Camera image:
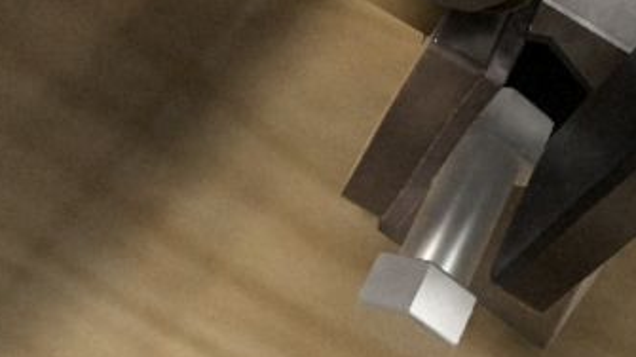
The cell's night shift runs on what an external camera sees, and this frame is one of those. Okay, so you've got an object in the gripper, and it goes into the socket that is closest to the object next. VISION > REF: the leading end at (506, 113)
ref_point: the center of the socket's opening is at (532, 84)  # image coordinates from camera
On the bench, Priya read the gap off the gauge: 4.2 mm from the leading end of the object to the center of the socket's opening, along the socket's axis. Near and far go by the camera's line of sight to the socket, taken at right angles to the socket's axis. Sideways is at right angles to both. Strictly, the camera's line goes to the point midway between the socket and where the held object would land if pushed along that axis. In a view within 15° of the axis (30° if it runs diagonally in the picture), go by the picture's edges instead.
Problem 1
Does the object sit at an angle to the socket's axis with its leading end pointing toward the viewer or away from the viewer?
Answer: Toward

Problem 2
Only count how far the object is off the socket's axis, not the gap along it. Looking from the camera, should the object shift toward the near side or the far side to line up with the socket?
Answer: Near side

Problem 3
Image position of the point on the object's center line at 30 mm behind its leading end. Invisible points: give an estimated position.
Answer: (406, 325)

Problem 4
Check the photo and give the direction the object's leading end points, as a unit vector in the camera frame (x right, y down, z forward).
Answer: [0.44, -0.73, 0.53]

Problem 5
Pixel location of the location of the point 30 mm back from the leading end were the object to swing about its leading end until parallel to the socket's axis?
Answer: (361, 281)

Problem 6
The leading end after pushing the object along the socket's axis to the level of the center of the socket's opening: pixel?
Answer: (523, 93)
